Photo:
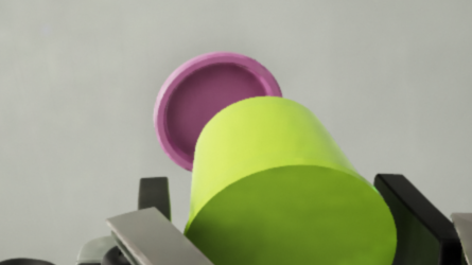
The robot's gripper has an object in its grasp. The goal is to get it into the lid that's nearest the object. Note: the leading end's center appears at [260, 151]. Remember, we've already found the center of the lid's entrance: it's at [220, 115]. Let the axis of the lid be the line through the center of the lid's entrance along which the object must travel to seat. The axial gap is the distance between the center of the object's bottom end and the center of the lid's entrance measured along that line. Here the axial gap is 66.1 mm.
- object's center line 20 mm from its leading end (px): [274, 188]
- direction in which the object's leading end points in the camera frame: [-0.06, -0.40, 0.91]
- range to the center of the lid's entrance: 25.3 cm
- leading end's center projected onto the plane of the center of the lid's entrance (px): [216, 98]
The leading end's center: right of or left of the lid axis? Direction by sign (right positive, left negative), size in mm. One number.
-1.5
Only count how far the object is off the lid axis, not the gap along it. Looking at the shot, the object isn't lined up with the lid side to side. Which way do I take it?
Right
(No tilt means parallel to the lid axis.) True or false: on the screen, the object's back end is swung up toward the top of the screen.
False
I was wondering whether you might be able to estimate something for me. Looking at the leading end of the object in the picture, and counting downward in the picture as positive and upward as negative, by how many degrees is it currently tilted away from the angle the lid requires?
-10°
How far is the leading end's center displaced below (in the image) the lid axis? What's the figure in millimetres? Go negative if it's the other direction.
-6.9
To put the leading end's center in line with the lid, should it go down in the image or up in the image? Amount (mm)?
6.9 mm down
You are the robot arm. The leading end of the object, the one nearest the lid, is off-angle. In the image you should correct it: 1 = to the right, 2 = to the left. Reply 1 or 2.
2
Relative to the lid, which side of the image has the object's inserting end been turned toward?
Right
